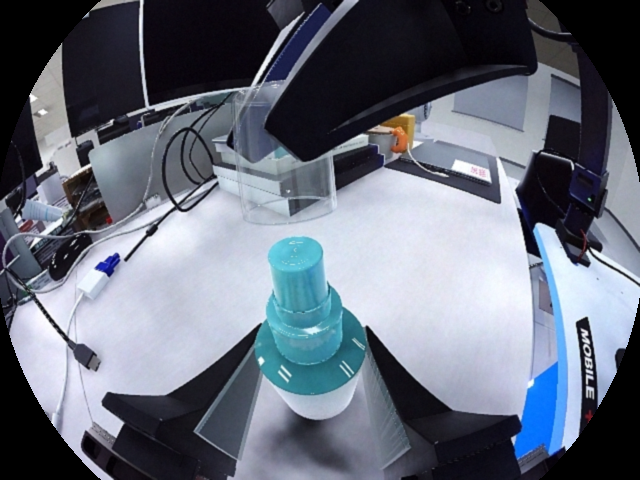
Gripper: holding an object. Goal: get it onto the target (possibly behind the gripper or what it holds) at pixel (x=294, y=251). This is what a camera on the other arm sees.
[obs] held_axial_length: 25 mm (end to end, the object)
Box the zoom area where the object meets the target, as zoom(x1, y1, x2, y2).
zoom(170, 40, 480, 350)
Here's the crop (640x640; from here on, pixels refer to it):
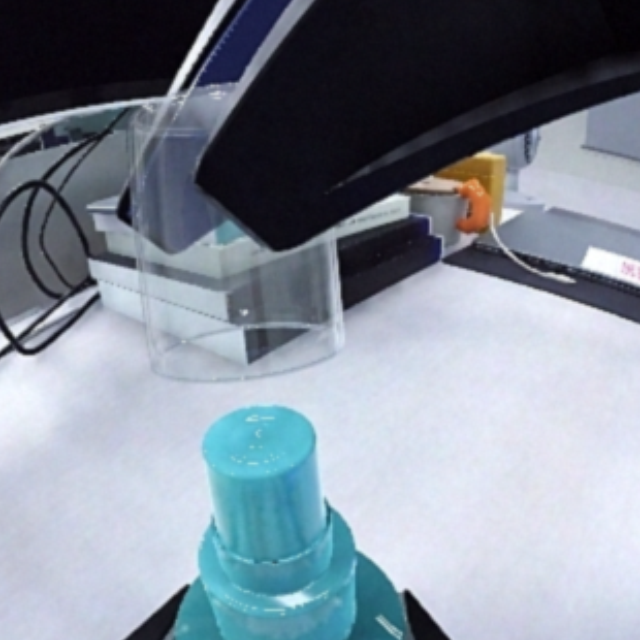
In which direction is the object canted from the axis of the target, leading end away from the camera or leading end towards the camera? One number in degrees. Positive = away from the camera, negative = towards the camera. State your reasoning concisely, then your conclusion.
If it were straight, the object would be seen about 62° from end-on
It's seen about 75° from end-on
Its tail end leans 75 - 62 = 13° away from the camera, so its leading end points towards the camera
So: -13
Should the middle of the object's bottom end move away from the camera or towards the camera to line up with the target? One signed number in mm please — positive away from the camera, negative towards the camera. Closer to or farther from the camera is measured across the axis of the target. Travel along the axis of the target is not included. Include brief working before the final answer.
Leading end at (247, 349), target at (258, 435)
Gap along the axis ≈ 13.0 mm
Pushed straight on, it lands at (258, 444)
Its miss has a component of 8.6 px towards the camera
Scale that way ≈ 5.11 px/mm
Offset = 8.6 / 5.11 = 1.7 mm
So: +1.7
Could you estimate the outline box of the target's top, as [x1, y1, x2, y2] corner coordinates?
[200, 402, 316, 476]
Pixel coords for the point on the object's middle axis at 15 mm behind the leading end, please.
(231, 206)
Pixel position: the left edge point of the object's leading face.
(152, 362)
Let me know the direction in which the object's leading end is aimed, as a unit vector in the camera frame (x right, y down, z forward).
[0.07, 0.91, 0.40]
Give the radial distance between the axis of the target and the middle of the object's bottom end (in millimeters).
1.7
